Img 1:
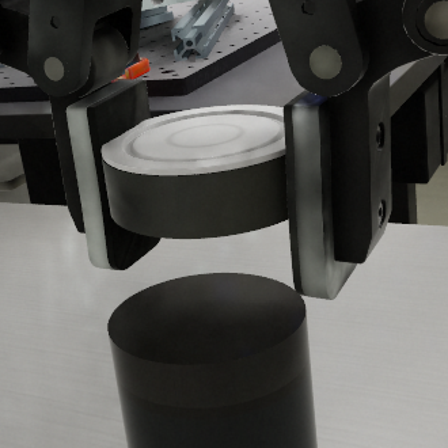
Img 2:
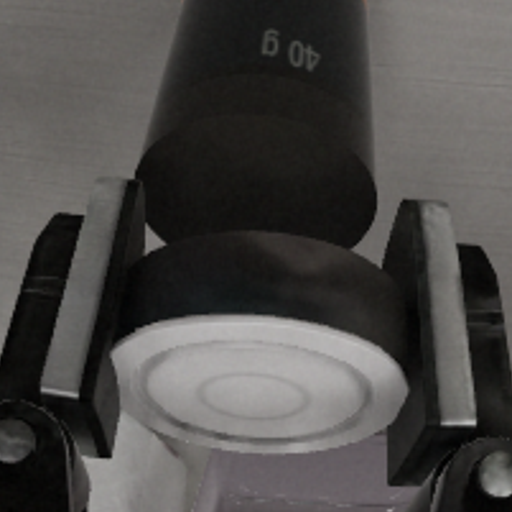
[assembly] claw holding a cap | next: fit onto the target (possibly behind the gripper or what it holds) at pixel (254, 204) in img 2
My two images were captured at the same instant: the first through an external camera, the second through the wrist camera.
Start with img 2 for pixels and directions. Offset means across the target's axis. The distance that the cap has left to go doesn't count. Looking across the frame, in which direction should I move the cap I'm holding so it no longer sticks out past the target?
To the left.
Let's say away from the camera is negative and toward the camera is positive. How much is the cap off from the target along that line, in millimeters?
+4 mm
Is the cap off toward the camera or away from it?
toward
